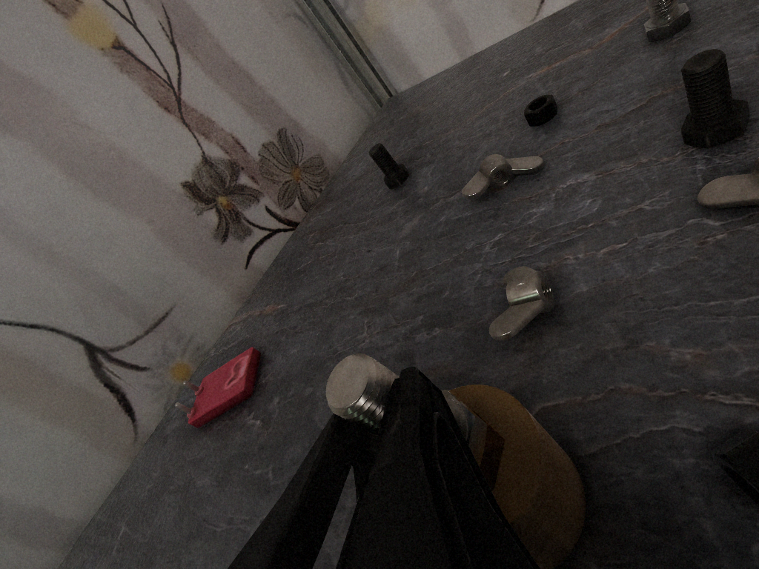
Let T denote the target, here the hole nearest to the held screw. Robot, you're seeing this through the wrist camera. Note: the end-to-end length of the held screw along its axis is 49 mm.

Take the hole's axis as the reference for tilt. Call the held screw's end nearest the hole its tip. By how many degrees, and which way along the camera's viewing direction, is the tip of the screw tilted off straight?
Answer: 4° away from the camera
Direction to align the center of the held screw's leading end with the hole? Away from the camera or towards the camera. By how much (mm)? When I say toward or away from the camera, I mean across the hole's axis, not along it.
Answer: away, 2.5 mm
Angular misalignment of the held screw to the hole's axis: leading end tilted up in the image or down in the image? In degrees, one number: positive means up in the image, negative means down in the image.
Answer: 4
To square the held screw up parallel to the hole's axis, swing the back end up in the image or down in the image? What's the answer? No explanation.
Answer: up
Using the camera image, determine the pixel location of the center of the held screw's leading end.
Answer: (449, 442)
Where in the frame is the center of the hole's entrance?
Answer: (462, 455)
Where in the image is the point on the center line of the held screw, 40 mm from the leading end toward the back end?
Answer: (370, 394)
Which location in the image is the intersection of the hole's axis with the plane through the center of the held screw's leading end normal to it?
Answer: (443, 440)
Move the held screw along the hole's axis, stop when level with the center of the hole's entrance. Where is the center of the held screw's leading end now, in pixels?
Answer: (468, 457)
